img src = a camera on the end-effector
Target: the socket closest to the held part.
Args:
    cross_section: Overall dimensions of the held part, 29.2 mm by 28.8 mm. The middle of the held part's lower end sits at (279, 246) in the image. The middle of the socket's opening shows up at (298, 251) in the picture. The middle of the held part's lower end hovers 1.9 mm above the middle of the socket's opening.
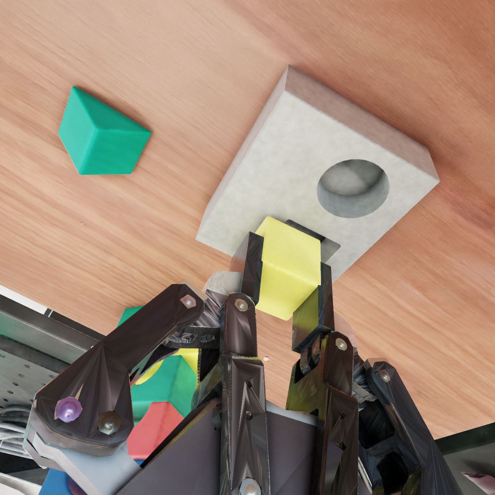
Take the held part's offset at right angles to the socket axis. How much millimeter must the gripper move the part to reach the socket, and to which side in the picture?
9.3 mm to the right

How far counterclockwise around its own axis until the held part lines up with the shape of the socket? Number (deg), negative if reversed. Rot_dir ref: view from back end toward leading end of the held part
-0.7

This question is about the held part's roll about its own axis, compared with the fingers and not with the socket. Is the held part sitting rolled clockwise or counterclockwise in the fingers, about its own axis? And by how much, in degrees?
clockwise, 1.1°

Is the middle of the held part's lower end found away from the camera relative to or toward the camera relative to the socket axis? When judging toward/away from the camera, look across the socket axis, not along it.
toward

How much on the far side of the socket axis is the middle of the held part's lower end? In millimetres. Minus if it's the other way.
-4.0

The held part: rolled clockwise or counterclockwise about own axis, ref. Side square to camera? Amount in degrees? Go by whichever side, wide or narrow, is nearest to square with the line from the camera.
clockwise, 25.9°
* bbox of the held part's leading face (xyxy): [239, 214, 321, 275]
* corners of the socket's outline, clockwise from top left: (287, 218), (342, 245), (306, 281), (256, 257)
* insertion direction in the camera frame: [0.13, -0.67, 0.73]
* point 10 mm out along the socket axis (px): (297, 266)
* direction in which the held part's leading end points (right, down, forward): [0.12, -0.68, 0.73]
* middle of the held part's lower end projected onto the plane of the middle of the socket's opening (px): (279, 244)
